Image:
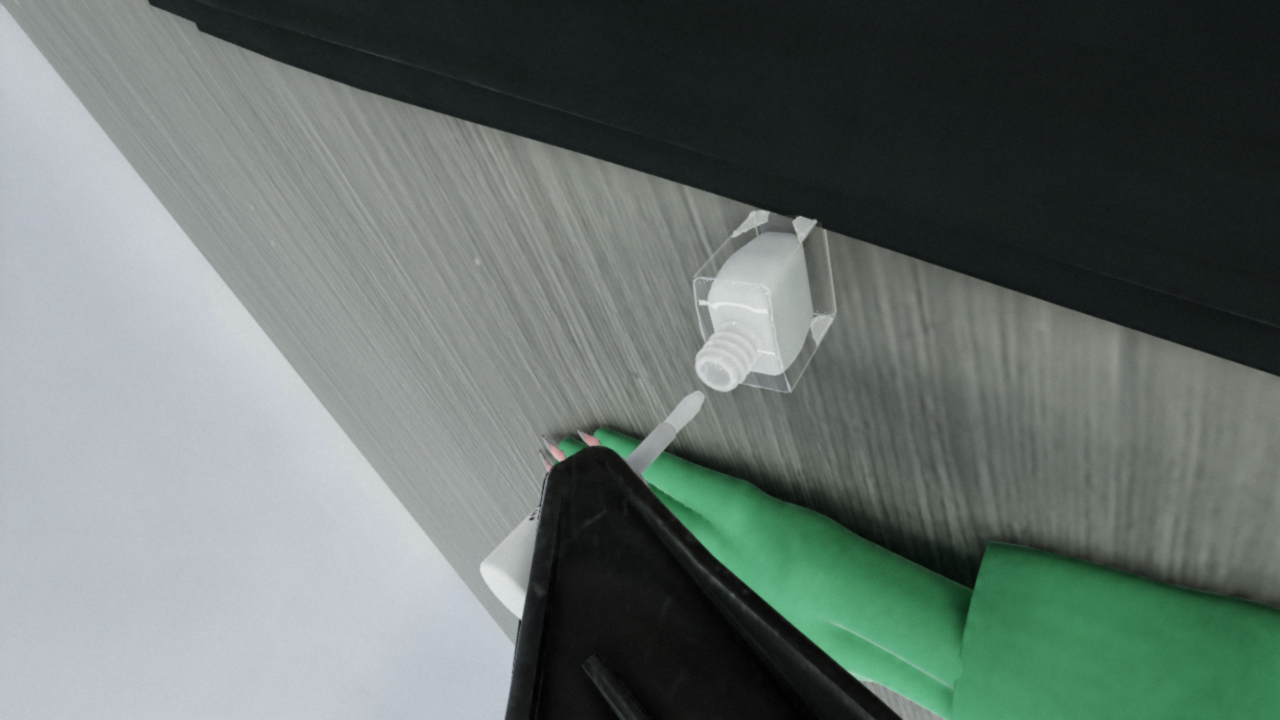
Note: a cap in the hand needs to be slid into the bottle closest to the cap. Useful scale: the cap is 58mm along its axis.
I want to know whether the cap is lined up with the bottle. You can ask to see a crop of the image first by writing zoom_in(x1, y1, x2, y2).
zoom_in(580, 350, 740, 510)
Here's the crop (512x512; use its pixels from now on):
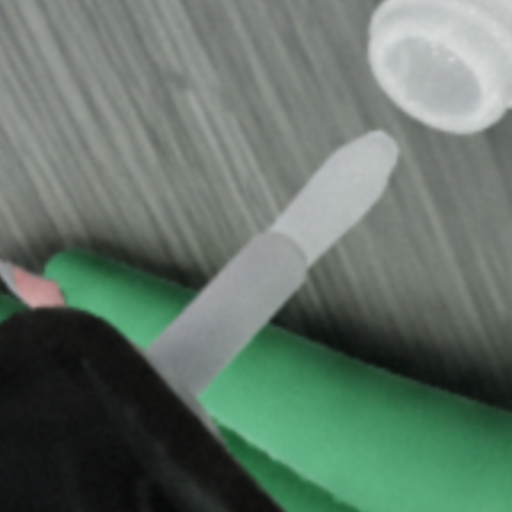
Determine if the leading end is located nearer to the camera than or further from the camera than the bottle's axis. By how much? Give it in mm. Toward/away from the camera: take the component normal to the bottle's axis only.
further, 0.2 mm
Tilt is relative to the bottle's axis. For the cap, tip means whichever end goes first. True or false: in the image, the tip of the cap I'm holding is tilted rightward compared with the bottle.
True
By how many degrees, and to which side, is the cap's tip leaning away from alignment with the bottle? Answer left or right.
6 degrees, right
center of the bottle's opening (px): [431, 80]
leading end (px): [385, 144]
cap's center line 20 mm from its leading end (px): [205, 338]
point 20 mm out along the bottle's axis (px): [283, 282]
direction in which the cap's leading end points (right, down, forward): [0.61, -0.58, 0.54]
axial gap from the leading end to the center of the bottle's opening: 6.5 mm
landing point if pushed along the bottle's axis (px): [431, 81]
